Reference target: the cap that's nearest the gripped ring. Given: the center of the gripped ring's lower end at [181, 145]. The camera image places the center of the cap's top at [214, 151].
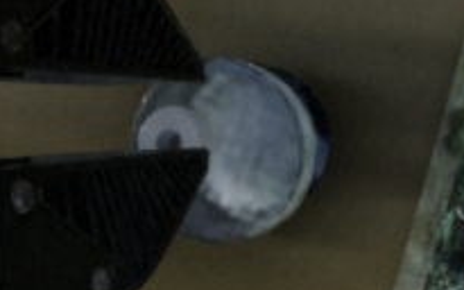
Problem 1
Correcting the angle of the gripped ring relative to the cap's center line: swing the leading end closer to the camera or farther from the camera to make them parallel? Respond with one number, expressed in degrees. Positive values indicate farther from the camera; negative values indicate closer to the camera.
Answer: 3

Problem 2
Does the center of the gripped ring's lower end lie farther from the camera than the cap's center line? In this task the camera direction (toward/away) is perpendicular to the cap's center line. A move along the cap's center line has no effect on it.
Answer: no

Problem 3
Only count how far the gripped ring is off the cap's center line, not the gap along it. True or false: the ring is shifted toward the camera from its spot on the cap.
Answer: True

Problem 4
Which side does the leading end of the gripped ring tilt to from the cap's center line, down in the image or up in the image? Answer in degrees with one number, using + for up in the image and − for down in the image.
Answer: -5

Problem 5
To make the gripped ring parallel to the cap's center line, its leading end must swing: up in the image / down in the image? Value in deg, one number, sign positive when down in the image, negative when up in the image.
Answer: -5
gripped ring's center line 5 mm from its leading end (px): [169, 143]
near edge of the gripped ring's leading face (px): [216, 145]
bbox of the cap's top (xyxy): [128, 57, 302, 243]
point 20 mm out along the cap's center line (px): [174, 150]
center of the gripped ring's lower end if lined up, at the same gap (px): [148, 150]
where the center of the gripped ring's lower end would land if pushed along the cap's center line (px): [242, 146]
